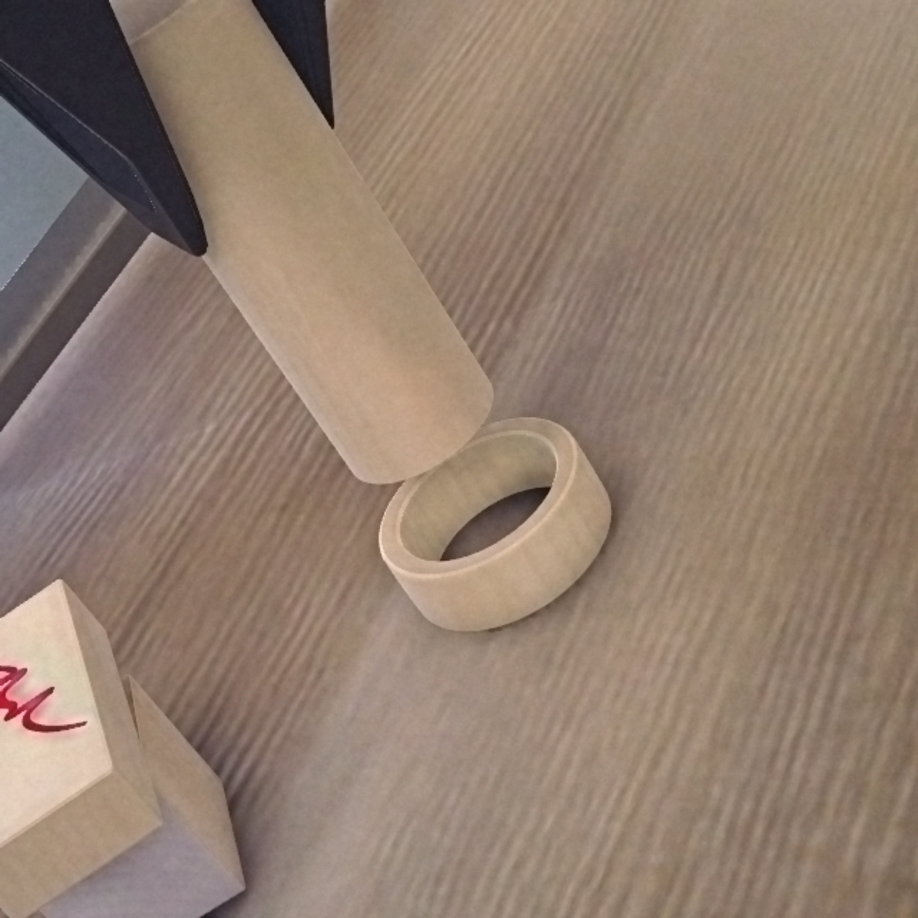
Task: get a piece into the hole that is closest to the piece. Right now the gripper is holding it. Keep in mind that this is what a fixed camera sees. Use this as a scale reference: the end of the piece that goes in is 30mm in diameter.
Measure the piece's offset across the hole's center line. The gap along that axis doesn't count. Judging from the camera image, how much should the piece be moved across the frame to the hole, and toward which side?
1.5 mm toward the right
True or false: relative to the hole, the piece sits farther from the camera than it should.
True
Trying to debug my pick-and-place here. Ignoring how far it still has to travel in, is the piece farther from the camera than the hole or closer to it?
Farther
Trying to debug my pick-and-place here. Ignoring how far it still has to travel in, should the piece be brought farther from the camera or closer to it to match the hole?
Closer
